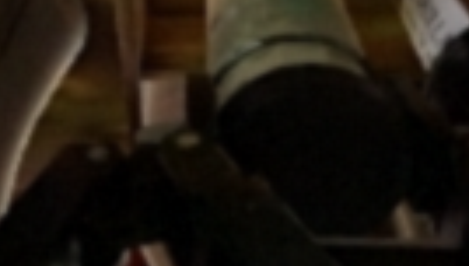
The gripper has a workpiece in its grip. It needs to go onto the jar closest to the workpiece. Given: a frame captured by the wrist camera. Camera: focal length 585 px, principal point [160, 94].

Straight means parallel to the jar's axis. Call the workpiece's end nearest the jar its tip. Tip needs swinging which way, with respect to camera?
Toward the camera.
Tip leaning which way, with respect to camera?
Away from the camera.
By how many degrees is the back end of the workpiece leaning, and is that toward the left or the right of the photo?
5°, toward the right.
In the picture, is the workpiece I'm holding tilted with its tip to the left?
Yes
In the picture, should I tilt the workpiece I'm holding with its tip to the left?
No
